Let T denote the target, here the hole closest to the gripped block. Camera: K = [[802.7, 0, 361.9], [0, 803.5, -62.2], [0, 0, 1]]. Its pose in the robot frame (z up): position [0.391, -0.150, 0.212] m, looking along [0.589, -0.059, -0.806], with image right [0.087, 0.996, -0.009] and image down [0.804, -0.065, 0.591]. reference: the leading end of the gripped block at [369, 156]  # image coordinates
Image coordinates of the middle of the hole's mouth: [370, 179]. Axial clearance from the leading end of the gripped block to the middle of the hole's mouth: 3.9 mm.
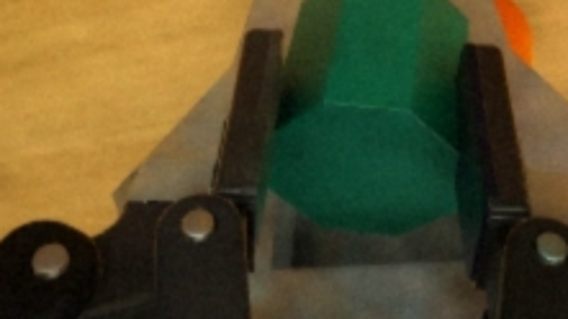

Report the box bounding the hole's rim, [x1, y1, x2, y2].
[270, 102, 472, 269]

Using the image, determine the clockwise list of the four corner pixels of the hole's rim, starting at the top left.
[286, 112], [454, 102], [472, 260], [270, 269]

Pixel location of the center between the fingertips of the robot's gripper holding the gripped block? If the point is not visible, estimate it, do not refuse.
[369, 69]

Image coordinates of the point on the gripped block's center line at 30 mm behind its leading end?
[375, 59]

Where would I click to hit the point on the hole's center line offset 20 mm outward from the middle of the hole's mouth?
[362, 118]

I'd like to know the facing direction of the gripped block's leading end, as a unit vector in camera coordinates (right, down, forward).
[-0.03, 0.80, 0.59]

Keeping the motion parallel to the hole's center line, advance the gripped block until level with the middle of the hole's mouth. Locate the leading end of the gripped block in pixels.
[371, 168]

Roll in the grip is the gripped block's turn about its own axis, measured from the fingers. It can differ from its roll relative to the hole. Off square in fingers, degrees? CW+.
+6.1°

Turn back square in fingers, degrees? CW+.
-6.1°

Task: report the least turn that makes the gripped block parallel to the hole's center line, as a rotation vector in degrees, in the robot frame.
[0, 0, 7]

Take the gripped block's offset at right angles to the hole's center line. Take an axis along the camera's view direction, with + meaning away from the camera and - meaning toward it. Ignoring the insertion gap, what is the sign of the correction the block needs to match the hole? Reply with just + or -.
-

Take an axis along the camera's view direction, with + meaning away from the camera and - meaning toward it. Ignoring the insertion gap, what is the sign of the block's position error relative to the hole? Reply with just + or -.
+

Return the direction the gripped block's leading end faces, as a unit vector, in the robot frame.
[0.99, -0.12, 0.00]

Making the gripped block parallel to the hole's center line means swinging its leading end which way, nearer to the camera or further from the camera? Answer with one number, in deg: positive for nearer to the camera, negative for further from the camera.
+0.9

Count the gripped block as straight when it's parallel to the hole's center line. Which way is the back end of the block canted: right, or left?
It's canted right.

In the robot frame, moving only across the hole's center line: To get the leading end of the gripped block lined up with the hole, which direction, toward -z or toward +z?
+z

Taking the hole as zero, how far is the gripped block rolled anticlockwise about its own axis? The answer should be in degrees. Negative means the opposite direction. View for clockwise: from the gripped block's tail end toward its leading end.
-6.4

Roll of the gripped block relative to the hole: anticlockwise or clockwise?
Clockwise

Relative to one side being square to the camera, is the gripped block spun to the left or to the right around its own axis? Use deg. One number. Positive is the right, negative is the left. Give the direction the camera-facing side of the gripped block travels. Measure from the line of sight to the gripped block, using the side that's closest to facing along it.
-3.7
